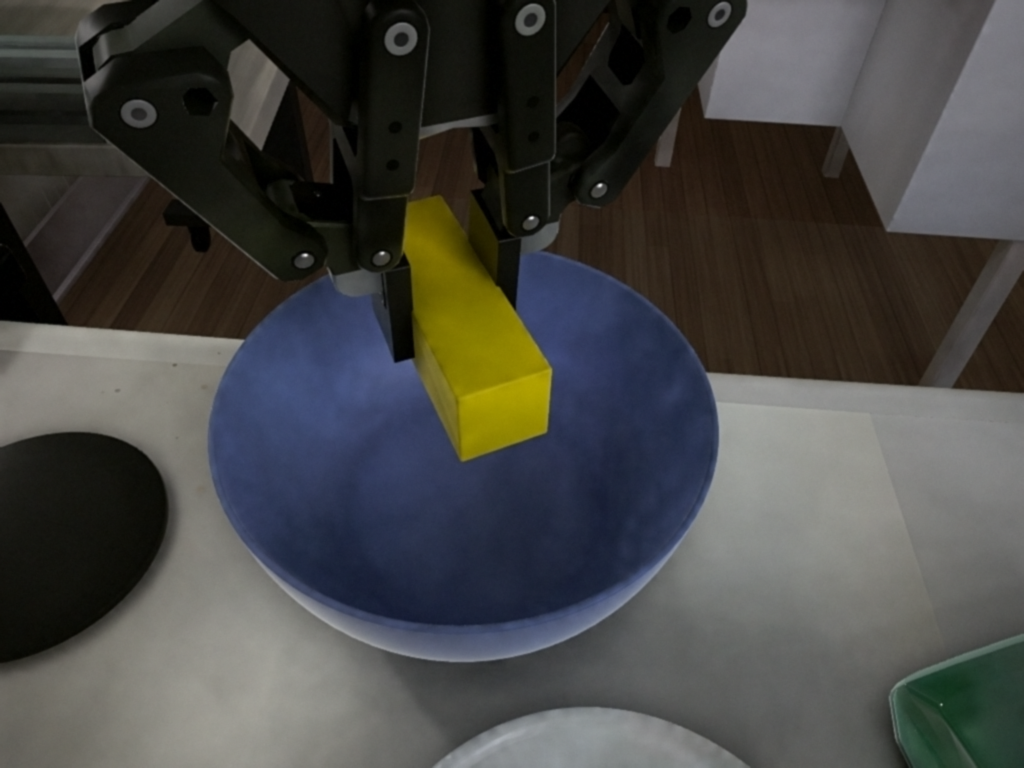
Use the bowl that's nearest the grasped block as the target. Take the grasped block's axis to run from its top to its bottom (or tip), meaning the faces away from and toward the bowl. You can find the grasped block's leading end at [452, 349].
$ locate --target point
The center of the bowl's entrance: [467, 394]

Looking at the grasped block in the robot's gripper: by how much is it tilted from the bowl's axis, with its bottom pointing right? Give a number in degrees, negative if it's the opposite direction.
+1
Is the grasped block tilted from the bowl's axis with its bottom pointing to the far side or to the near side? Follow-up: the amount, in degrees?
1° to the far side
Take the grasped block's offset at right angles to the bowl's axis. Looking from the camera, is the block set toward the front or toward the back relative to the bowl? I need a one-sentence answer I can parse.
It is set toward the front.
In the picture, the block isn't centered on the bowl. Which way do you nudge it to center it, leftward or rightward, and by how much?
Rightward, 4 mm
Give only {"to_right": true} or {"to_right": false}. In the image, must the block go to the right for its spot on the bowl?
{"to_right": true}
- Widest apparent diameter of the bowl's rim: 497 px
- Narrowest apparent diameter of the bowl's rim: 378 px
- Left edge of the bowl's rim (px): [217, 402]
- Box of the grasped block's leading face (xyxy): [372, 259, 547, 463]
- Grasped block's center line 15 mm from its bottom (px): [449, 313]
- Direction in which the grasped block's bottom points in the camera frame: [-0.01, 0.66, 0.75]
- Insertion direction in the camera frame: [-0.03, 0.68, 0.74]
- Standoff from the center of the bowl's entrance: 29 mm
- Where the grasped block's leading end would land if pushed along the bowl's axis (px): [454, 410]
